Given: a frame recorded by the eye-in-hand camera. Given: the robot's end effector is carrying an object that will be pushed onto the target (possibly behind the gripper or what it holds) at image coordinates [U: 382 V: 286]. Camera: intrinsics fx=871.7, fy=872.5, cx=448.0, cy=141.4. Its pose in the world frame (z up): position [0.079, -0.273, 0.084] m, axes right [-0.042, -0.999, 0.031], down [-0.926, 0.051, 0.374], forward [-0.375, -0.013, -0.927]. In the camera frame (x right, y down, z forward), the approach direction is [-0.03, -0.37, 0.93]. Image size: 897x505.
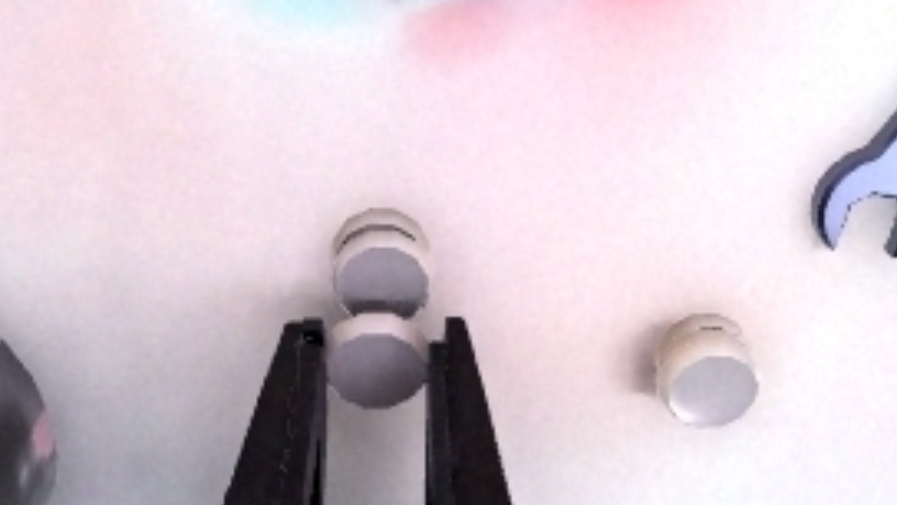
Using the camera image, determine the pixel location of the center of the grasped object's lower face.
(377, 351)
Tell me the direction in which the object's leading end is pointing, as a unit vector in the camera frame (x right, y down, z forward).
[-0.04, -0.46, 0.89]
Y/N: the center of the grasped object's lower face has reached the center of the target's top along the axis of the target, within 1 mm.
no
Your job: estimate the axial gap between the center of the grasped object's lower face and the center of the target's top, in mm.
8.4 mm
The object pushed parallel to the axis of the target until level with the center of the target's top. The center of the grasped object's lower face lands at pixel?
(379, 319)
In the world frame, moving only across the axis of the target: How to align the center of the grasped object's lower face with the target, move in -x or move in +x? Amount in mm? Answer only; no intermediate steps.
+x, 6.0 mm
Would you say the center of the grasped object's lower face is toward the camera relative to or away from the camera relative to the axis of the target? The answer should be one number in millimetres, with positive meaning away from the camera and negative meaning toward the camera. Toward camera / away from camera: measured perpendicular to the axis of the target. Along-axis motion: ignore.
6.1
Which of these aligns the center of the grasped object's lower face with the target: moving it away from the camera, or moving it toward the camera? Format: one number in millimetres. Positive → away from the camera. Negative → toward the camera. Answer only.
-6.1
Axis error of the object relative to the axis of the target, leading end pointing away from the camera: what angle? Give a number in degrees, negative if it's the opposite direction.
-5
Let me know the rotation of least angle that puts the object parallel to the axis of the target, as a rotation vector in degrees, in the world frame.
[0, 5, 0]
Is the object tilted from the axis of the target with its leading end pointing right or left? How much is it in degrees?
left, 1°
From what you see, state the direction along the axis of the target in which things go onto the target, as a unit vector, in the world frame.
[0.00, 0.00, -1.00]
